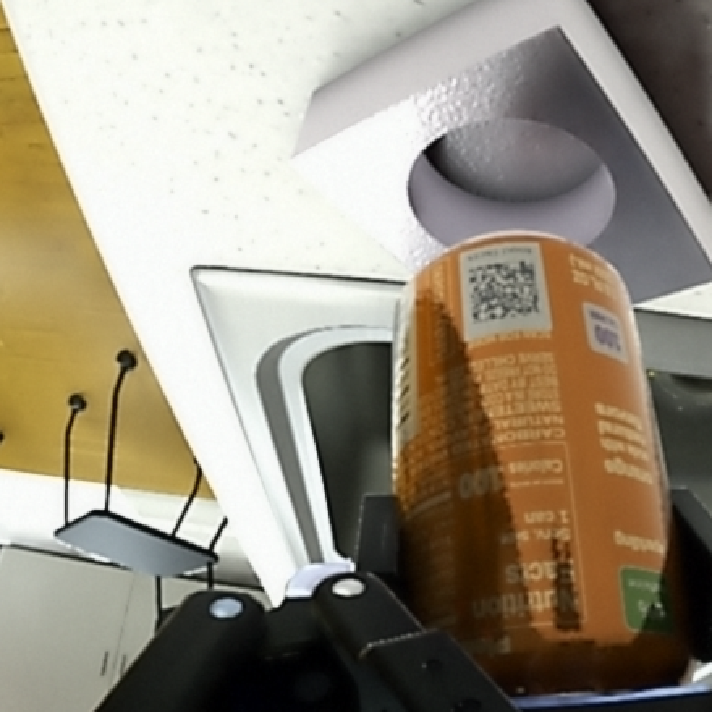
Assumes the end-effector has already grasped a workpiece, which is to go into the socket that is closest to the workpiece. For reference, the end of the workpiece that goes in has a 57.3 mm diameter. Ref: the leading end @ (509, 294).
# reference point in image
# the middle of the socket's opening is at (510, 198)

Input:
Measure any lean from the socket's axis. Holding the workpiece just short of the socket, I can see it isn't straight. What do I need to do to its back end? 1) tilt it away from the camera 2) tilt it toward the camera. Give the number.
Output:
1
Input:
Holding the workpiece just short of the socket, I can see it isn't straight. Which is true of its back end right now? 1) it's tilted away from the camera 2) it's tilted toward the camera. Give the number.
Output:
2
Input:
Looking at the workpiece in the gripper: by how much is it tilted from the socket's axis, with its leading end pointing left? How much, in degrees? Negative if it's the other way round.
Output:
7.7
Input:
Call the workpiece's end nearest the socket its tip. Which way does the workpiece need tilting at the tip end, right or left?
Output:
Right
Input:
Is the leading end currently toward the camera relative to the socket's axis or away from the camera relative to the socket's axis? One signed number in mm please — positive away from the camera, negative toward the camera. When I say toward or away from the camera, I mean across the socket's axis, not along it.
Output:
-12.2
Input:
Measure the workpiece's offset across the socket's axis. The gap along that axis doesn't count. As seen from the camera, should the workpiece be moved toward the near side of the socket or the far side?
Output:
far
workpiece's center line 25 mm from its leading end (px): (518, 379)
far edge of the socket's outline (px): (506, 264)
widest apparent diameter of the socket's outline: 209 px
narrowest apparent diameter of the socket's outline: 145 px
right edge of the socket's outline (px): (613, 206)
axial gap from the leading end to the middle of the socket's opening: 45.3 mm
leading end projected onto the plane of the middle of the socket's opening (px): (516, 168)
